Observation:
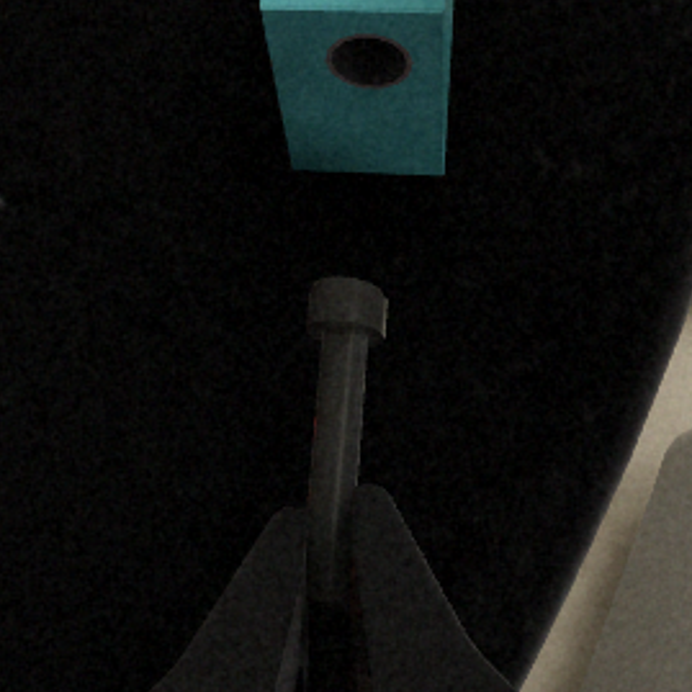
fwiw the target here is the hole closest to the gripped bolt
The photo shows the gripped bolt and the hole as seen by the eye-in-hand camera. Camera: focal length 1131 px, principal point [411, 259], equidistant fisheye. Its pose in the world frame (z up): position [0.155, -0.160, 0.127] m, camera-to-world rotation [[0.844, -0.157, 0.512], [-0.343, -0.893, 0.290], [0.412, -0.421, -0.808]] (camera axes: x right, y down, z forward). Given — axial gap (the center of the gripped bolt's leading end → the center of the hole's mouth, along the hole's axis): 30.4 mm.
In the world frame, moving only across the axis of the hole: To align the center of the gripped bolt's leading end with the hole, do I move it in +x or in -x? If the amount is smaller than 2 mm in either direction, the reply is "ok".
ok

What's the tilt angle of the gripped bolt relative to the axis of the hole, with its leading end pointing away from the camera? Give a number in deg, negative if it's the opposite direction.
-5

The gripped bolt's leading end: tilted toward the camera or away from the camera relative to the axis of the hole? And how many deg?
5 degrees toward

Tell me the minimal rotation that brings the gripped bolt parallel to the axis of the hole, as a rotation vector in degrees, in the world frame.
[-4, 2, -2]
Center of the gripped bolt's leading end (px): [349, 289]
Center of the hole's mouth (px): [369, 62]
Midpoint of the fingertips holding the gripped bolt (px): [331, 540]
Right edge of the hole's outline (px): [407, 66]
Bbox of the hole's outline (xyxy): [331, 38, 407, 85]
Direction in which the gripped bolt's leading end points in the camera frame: [0.07, -0.91, 0.41]
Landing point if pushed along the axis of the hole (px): [372, 63]
